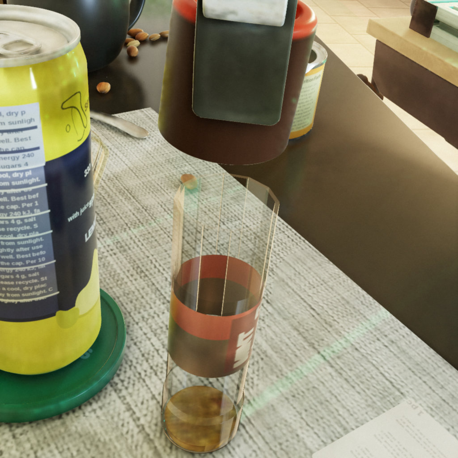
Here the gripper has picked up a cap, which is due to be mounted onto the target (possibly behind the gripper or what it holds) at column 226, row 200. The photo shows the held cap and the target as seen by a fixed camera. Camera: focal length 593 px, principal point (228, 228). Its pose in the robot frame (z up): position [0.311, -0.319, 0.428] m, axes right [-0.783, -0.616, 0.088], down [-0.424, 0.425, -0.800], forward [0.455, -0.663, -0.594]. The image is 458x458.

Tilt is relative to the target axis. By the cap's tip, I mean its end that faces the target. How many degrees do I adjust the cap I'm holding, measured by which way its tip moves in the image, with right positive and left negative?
3°
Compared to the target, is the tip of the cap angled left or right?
Left.
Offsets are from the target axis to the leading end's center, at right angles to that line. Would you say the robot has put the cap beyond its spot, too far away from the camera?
Yes
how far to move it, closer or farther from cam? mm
closer, 4 mm
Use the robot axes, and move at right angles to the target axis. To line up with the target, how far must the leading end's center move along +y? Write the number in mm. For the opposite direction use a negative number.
2
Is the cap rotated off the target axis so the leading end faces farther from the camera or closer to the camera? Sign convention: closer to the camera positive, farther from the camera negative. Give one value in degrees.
-1
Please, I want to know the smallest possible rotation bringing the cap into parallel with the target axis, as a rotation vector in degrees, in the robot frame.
[-1, 3, 0]
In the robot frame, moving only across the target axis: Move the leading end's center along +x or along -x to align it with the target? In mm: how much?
5 mm -x
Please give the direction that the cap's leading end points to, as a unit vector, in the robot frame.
[0.06, 0.02, -1.00]
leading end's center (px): (223, 130)
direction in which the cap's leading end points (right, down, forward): [-0.15, 0.78, 0.61]
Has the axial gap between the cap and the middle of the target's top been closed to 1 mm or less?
no
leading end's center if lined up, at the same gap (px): (233, 138)
